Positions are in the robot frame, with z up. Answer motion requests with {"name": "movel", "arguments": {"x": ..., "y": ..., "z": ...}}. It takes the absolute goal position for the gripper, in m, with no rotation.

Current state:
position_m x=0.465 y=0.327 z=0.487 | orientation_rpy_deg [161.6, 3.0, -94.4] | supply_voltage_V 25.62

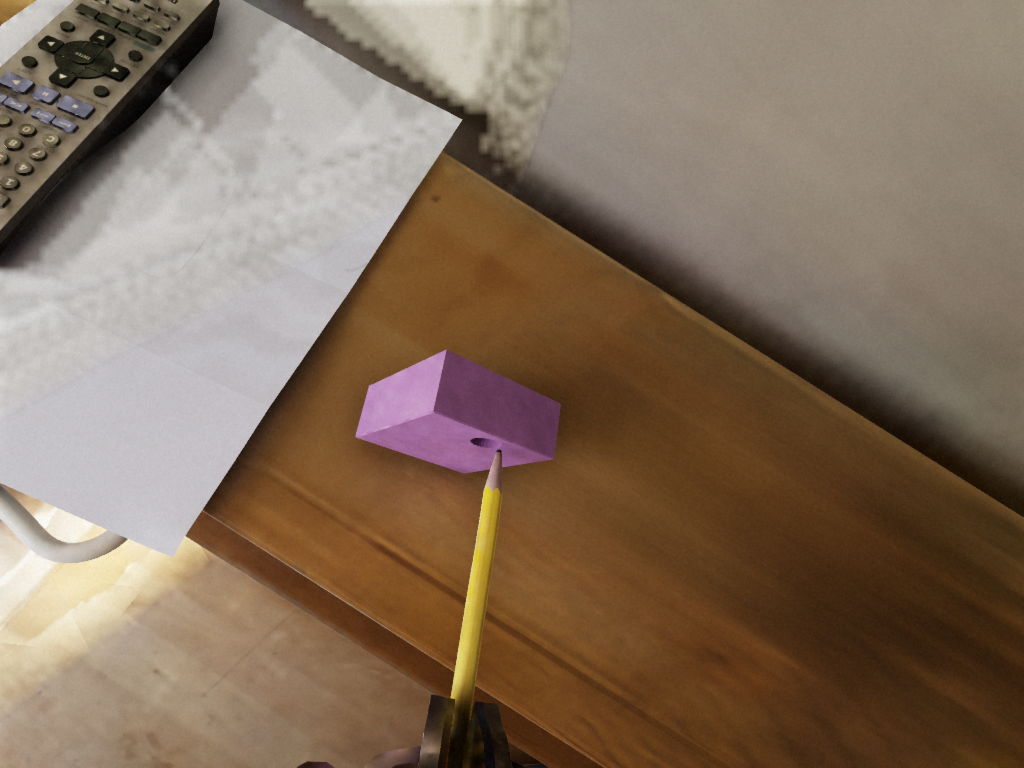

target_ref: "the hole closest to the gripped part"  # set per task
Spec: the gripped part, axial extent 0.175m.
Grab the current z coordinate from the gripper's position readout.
0.487
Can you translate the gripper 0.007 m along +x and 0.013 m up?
{"name": "movel", "arguments": {"x": 0.472, "y": 0.327, "z": 0.500}}
